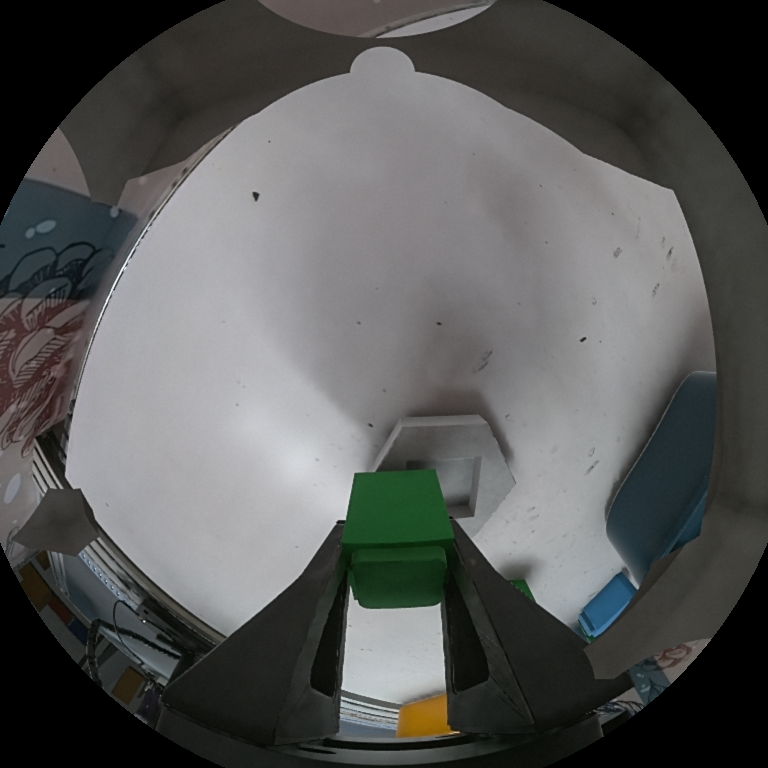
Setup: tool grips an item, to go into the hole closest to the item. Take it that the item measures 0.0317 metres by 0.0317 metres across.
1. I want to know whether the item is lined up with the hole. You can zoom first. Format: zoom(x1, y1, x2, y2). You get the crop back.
zoom(280, 350, 580, 650)
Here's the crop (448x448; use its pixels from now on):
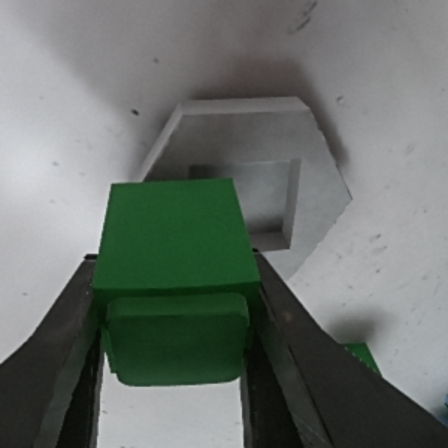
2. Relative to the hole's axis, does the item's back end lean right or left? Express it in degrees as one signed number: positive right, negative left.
-1
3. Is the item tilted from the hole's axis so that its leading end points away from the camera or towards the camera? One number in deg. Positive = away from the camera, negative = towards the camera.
-4
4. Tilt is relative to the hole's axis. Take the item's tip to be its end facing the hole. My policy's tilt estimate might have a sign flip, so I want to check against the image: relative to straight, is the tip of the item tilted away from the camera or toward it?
The tip is tilted toward the camera.
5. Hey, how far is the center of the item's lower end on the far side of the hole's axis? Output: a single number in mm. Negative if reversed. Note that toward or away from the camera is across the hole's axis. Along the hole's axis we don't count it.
-5.2
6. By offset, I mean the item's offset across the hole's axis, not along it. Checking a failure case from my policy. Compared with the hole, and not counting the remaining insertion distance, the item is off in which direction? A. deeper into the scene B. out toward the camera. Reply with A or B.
B
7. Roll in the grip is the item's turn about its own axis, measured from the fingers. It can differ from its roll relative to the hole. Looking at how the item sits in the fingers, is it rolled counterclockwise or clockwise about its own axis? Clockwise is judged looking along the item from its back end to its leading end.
Counterclockwise
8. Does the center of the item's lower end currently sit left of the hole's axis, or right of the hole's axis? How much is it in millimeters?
20.6 mm left
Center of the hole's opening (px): (243, 211)
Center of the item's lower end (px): (173, 227)
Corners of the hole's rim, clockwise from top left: (188, 164), (301, 158), (289, 249), (187, 256)
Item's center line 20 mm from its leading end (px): (175, 278)
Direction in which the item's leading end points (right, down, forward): [0.01, -0.26, 0.97]
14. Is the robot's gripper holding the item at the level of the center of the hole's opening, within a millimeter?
No
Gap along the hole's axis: 9.1 mm
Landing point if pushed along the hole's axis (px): (172, 210)
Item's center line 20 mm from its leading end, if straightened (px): (176, 273)
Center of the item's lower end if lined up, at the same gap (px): (248, 227)
